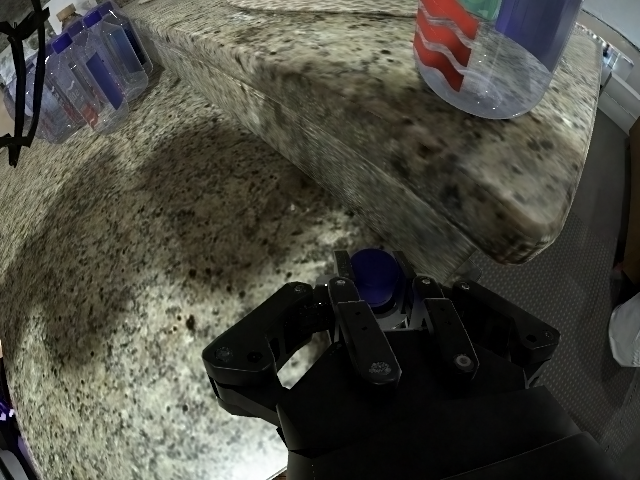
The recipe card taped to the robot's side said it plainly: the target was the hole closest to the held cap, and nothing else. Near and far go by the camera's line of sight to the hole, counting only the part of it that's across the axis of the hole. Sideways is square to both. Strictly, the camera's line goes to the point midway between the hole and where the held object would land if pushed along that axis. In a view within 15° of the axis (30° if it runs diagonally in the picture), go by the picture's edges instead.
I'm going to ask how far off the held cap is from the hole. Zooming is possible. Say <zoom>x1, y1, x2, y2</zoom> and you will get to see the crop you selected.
<zoom>310, 230, 430, 350</zoom>
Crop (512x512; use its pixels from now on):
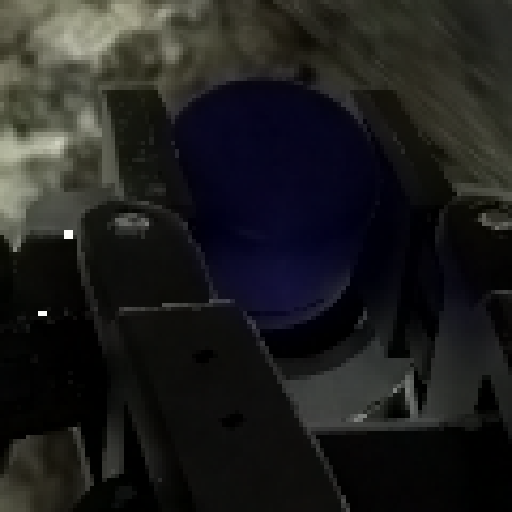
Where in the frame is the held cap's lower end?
(253, 241)
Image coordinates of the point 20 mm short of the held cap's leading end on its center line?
(274, 150)
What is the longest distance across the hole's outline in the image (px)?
195 px
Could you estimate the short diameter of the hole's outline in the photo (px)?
187 px
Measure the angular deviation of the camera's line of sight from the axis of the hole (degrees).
16.8°
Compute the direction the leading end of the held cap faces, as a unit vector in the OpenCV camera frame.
[0.00, 0.70, 0.71]
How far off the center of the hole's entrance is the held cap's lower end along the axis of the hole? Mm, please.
18 mm
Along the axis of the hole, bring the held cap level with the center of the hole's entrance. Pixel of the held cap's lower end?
(243, 274)
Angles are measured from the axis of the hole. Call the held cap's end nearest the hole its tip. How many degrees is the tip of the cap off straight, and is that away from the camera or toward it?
19.0°, toward the camera
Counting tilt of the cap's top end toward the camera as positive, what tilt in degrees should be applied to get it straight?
19.0°
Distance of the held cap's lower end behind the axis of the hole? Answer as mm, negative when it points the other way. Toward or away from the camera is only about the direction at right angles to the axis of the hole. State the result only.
-4
